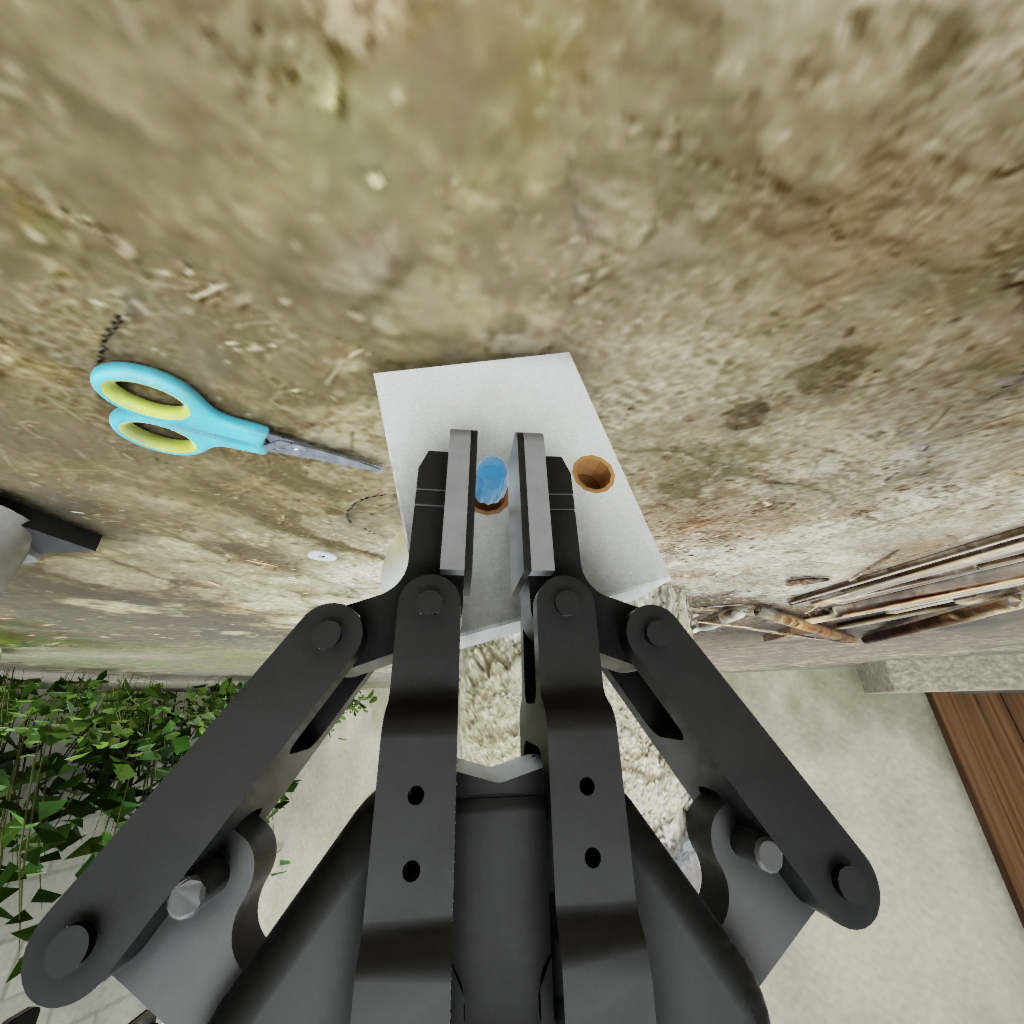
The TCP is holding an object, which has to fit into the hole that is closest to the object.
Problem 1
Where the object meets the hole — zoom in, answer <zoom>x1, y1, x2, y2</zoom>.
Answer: <zoom>440, 430, 540, 530</zoom>
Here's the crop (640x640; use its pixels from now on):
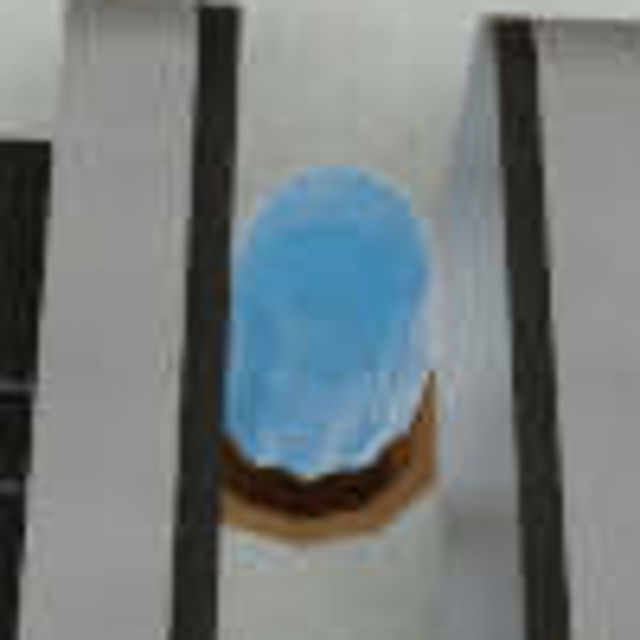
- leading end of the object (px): (309, 370)
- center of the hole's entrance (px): (302, 409)
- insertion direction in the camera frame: [-0.14, 0.43, 0.89]
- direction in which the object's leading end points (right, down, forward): [-0.13, 0.26, 0.96]
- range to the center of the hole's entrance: 13.2 cm
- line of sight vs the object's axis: 19 degrees
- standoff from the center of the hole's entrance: 2.9 mm
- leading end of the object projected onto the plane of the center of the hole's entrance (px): (304, 398)
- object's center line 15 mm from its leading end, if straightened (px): (338, 207)

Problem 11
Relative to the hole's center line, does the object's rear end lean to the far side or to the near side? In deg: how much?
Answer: near side, 10 degrees

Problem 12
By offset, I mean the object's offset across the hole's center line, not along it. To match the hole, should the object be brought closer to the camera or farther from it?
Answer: Closer

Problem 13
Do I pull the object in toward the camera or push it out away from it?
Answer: Pull it in toward the camera, 0.6 mm.

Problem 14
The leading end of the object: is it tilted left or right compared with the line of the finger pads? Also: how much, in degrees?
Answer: left, 1 degree
